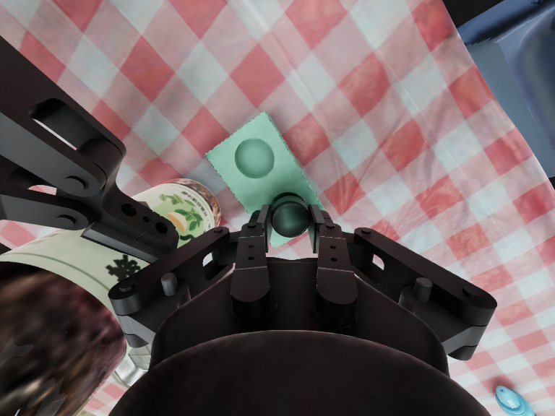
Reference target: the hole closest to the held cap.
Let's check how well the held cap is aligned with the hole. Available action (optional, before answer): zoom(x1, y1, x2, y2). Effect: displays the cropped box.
zoom(240, 170, 340, 270)
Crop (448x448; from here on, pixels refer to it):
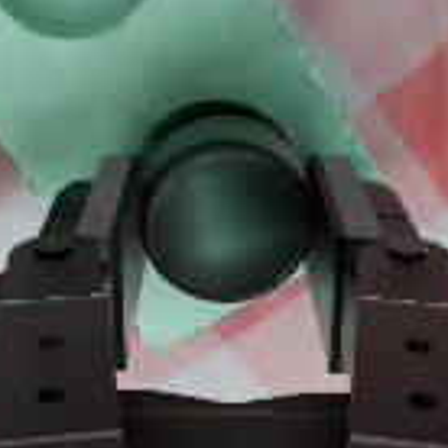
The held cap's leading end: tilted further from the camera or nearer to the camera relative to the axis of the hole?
Further
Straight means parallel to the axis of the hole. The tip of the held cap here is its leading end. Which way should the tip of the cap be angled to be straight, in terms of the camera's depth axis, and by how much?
Toward the camera, 5°
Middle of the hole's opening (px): (216, 178)
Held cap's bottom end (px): (225, 193)
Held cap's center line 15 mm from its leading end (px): (226, 222)
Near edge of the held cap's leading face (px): (225, 115)
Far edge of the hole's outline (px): (216, 250)
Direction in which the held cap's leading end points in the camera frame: [0.05, -0.30, 0.95]
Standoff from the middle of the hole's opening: 3.0 mm
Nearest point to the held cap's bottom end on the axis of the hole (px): (216, 184)
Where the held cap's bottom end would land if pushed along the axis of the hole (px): (225, 187)
